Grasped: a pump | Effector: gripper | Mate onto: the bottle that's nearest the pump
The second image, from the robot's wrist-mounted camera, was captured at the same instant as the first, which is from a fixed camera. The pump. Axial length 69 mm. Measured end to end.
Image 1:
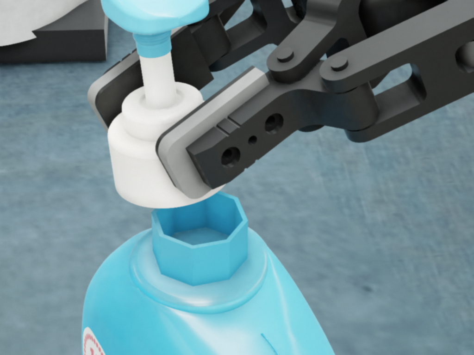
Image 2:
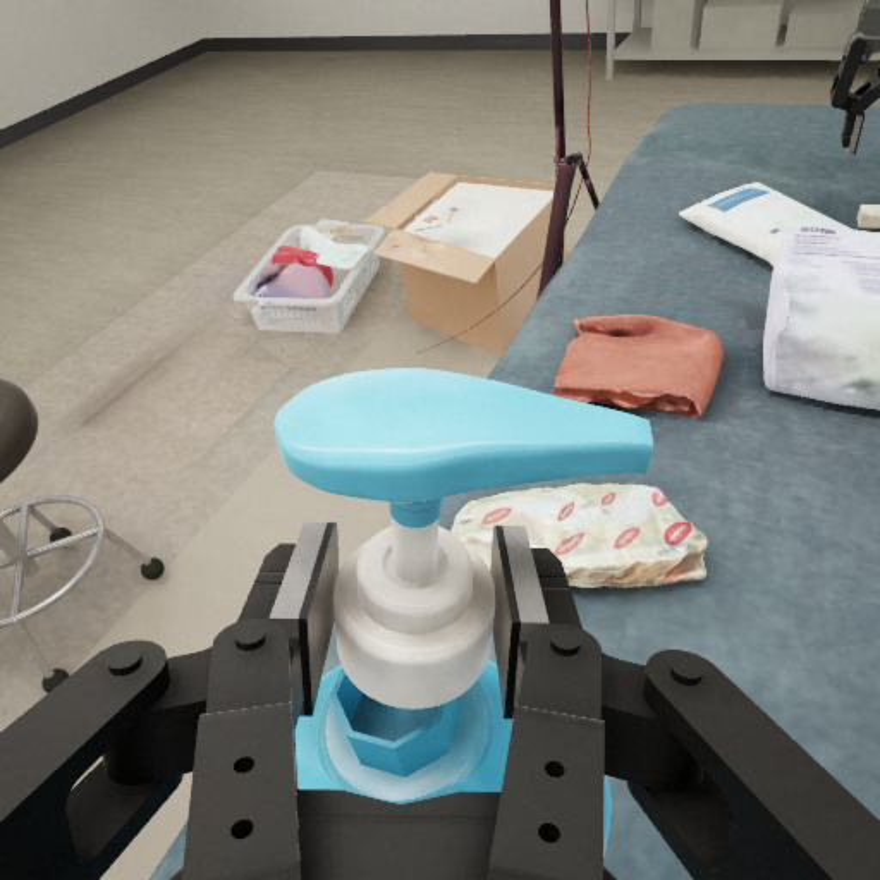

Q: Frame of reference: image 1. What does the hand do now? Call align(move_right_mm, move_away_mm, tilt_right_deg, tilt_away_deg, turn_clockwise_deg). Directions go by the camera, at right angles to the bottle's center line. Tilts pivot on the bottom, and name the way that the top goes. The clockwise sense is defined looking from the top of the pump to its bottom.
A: align(7.9, -3.8, 5, -7, 0)
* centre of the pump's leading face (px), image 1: (172, 176)
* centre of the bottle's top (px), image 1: (199, 216)
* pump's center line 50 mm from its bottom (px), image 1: (151, 28)
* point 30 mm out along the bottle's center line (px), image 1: (198, 139)
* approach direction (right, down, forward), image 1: [0.00, 0.78, 0.63]
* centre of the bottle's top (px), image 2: (391, 686)
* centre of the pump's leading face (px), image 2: (414, 636)
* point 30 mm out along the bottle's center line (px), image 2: (367, 615)
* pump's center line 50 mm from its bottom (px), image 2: (415, 483)
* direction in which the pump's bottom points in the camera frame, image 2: [-0.03, 0.75, 0.66]
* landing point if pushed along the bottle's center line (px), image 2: (422, 666)
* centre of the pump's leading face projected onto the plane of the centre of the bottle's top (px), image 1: (173, 209)
